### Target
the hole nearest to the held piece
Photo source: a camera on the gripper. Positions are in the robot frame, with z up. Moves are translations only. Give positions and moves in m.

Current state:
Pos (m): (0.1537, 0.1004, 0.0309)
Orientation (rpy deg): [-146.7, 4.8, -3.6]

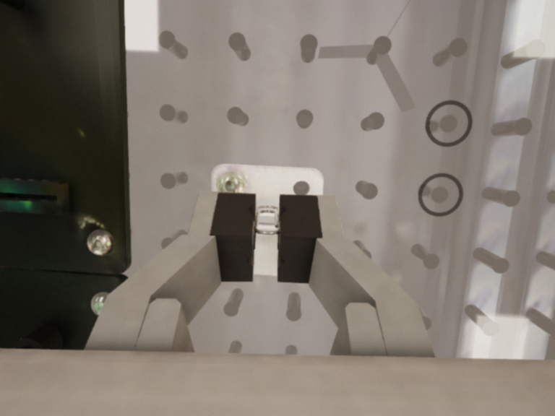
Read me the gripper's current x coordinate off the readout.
0.1537
